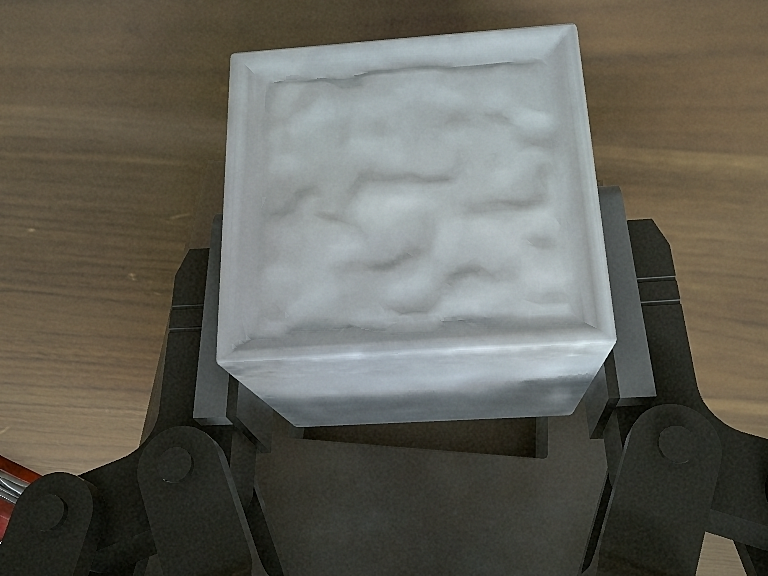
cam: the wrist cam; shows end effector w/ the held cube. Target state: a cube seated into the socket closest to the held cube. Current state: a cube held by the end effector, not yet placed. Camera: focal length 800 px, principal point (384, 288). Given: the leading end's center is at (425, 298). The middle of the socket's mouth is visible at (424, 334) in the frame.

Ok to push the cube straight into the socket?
No. Tilt the cube's tail end 4° right and 7° farther from the camera, pivoting on its leading end. Roll it 6° clockwise, as seen from its tail end. Then slide it straight in.
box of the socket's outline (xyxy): [287, 227, 548, 459]
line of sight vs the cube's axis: 18°
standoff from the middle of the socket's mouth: 18.3 mm
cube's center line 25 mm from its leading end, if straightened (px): (427, 238)
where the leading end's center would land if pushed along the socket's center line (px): (425, 333)
